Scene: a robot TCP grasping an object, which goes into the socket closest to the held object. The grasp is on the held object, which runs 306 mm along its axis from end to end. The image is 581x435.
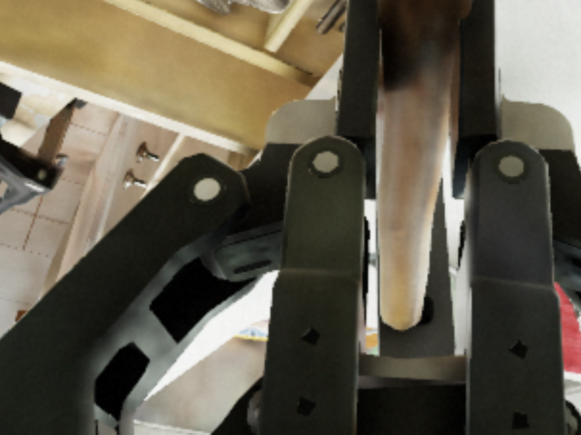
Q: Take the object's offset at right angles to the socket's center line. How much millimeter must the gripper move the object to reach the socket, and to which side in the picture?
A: 4 mm to the right
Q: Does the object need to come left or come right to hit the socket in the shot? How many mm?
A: Right, 4 mm
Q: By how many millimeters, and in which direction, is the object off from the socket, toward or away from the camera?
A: 3 mm toward the camera
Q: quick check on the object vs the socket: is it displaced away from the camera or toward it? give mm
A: toward the camera, 3 mm
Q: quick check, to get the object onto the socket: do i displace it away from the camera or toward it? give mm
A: away from the camera, 3 mm
